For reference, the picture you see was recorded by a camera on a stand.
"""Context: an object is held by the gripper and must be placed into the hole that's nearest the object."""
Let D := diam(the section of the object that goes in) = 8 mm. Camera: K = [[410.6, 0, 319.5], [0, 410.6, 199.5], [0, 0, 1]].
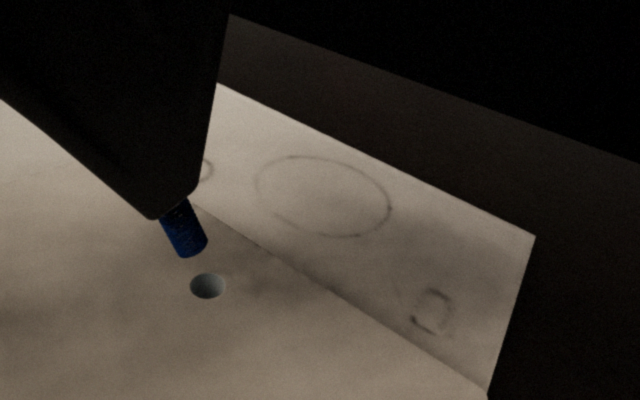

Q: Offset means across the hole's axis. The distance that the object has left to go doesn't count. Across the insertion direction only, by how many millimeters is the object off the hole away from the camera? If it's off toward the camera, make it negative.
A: -1.0 mm

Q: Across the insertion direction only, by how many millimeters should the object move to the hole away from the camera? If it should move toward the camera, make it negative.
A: +1.0 mm

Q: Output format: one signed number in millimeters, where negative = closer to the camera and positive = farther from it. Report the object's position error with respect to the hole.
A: -1.0

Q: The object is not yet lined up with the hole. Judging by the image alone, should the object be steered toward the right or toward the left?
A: Toward the right

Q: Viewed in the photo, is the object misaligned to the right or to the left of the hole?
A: Left

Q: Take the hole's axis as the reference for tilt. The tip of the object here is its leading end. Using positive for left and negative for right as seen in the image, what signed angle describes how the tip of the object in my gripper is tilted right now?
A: -23.0°

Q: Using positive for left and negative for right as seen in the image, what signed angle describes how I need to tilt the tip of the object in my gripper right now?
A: 23.0°
